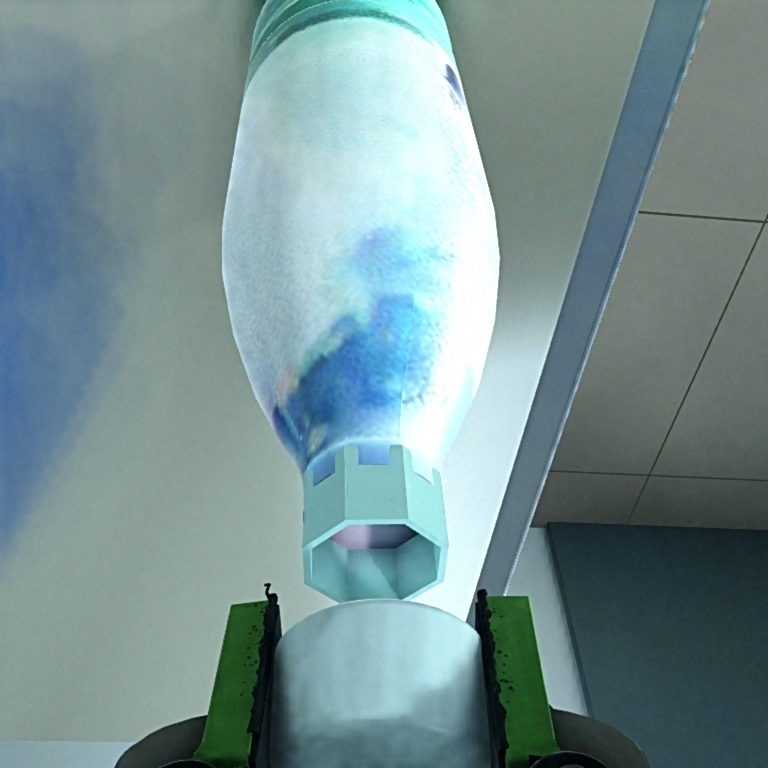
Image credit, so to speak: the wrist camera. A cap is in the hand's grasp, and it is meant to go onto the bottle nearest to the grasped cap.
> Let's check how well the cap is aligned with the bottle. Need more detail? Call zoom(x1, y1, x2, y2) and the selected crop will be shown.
zoom(140, 298, 610, 768)
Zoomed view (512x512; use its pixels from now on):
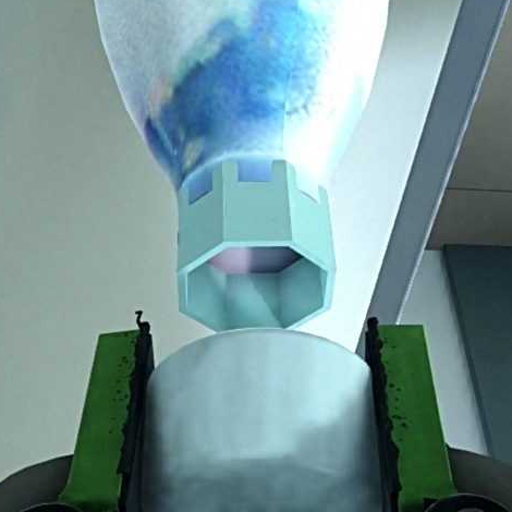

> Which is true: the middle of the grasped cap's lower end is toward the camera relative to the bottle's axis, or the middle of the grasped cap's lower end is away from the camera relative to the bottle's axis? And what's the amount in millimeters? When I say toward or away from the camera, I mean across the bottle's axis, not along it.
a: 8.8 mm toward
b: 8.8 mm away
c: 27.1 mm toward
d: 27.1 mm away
a

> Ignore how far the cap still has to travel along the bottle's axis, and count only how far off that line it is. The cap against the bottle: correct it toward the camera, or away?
away

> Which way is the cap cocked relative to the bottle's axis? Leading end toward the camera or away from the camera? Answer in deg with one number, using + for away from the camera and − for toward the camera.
-1

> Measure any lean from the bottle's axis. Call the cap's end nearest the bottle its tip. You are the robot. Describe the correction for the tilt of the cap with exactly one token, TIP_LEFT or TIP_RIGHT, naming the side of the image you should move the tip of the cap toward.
TIP_LEFT

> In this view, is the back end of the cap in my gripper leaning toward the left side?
Yes
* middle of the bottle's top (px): (256, 291)
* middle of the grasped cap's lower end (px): (262, 389)
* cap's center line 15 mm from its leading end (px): (262, 486)
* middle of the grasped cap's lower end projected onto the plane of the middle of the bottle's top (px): (256, 259)
